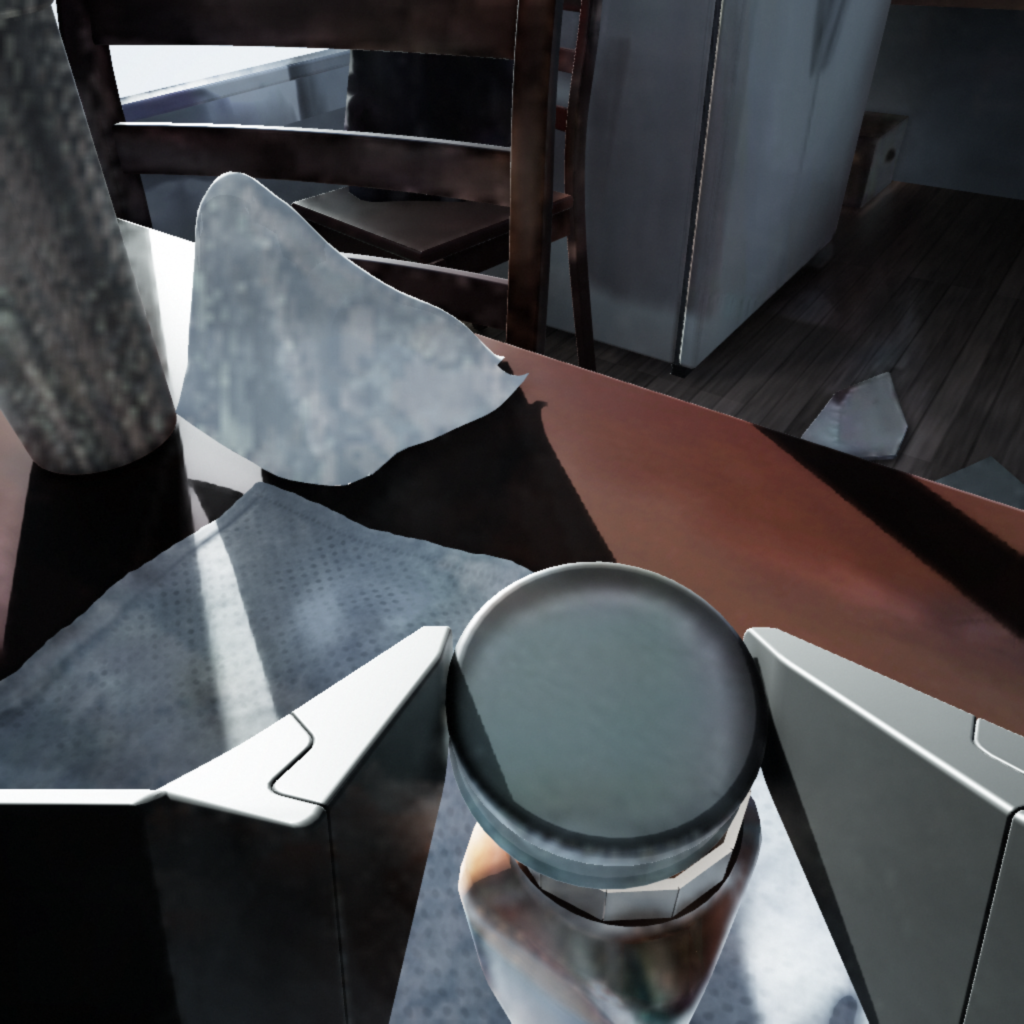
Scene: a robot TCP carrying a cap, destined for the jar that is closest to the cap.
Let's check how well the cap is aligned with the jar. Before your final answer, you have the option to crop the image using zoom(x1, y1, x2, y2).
zoom(330, 490, 800, 960)
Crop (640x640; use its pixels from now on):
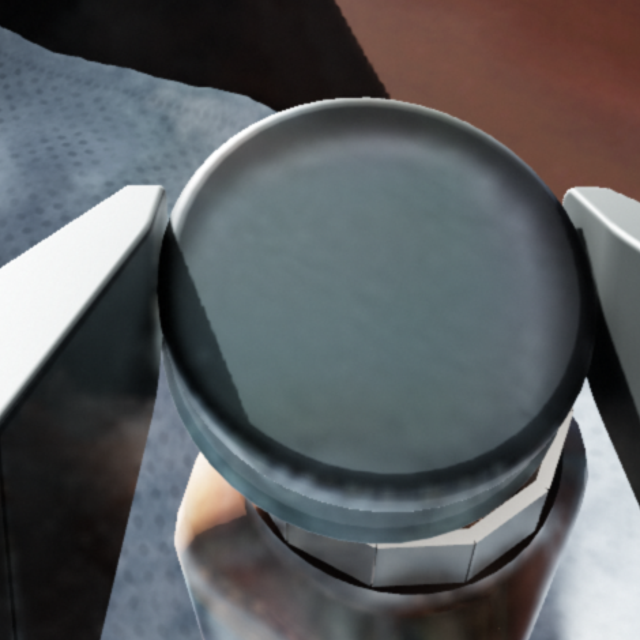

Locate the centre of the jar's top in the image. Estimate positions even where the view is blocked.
(398, 377)

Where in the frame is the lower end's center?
(363, 326)

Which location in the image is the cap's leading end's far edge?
(383, 160)

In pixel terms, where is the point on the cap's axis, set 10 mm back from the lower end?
(372, 281)

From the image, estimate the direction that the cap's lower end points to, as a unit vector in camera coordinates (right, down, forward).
[0.00, 0.66, 0.75]

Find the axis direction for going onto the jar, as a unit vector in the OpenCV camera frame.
[0.03, 0.76, 0.65]

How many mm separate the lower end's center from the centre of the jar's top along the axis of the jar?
7 mm

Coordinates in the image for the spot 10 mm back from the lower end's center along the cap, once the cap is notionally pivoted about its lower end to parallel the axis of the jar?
(367, 268)

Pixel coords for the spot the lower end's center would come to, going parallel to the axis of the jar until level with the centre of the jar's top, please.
(361, 361)

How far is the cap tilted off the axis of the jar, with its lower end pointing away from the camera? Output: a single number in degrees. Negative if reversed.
8

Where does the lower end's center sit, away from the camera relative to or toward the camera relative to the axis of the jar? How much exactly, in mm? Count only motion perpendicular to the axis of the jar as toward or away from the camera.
Away, 1 mm

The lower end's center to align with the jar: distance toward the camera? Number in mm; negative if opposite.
1

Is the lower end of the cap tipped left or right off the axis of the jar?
Left

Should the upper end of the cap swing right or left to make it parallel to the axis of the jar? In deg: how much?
Left, 3 degrees
